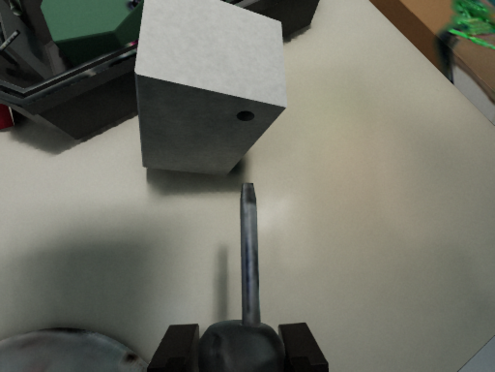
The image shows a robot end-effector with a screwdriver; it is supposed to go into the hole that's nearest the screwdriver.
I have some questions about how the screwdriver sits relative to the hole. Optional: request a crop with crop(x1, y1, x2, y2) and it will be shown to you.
crop(120, 70, 360, 310)
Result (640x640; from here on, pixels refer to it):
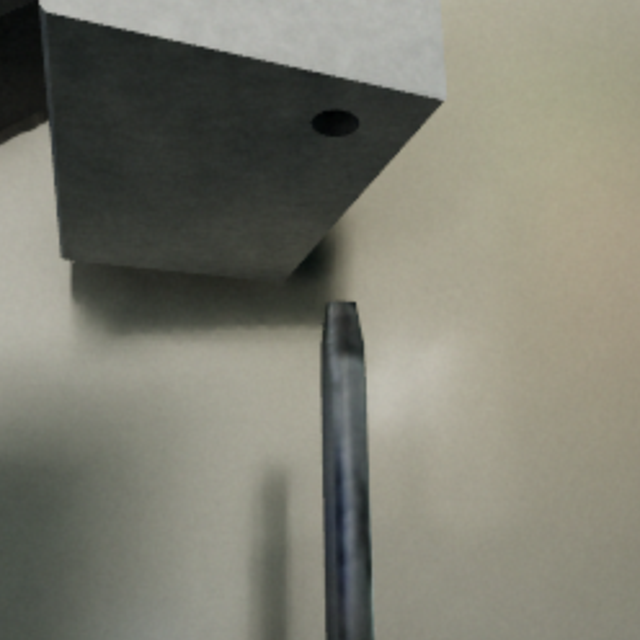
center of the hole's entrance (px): [335, 123]
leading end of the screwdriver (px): [341, 302]
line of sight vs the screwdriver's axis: 76 degrees
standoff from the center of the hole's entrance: 25.2 mm
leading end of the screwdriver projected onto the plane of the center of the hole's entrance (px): [338, 112]
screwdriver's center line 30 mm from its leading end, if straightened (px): [346, 580]
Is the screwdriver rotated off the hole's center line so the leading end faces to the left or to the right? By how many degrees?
0 degrees
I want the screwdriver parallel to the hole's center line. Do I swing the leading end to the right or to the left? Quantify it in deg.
0 degrees
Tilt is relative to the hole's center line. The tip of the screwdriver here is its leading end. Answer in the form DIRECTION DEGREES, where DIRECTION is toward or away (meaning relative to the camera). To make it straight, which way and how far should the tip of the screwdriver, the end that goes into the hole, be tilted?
away 3
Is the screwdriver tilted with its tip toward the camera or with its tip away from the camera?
It's tilted 3° with its tip toward the camera.
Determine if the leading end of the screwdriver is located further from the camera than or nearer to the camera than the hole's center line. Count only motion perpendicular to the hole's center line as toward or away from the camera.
nearer
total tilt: 3 degrees
